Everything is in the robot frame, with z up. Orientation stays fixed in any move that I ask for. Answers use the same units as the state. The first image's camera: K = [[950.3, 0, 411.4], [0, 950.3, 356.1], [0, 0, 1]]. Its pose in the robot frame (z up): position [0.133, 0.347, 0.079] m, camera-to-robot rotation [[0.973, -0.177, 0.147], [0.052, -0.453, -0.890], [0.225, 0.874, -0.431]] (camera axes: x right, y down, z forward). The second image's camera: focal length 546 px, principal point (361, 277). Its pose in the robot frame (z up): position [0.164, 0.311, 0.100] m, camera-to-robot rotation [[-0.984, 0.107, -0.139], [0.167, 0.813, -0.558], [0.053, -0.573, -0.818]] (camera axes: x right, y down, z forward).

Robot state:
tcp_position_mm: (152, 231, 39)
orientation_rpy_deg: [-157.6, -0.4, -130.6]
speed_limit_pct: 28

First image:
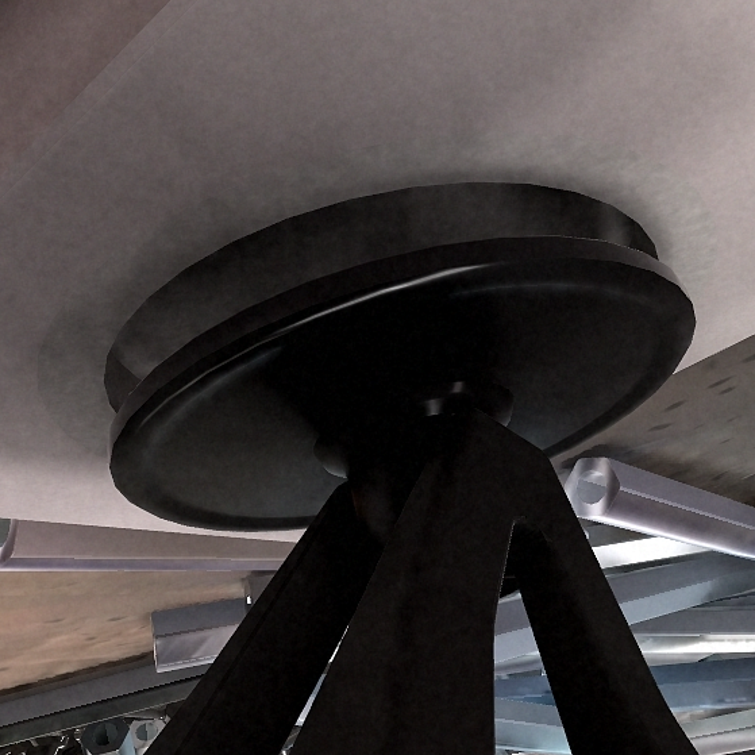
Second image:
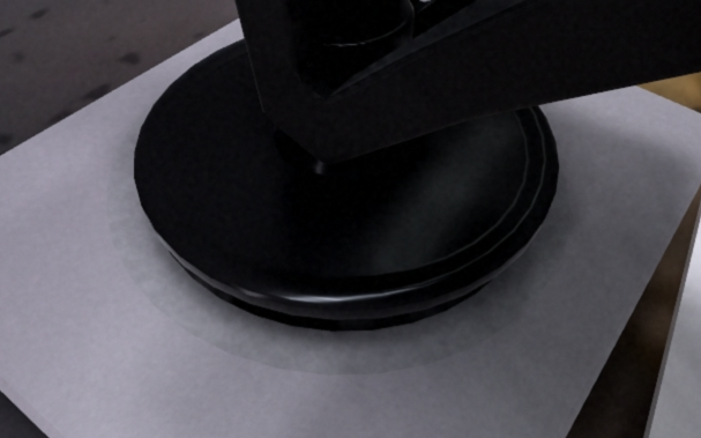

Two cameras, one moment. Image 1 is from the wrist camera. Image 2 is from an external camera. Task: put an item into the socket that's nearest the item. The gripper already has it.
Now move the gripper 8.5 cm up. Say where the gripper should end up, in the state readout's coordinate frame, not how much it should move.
(152, 231, 124)
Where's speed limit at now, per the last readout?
28%
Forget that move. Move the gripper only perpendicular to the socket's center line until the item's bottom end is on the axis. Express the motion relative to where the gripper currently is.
(0, -4, 0)
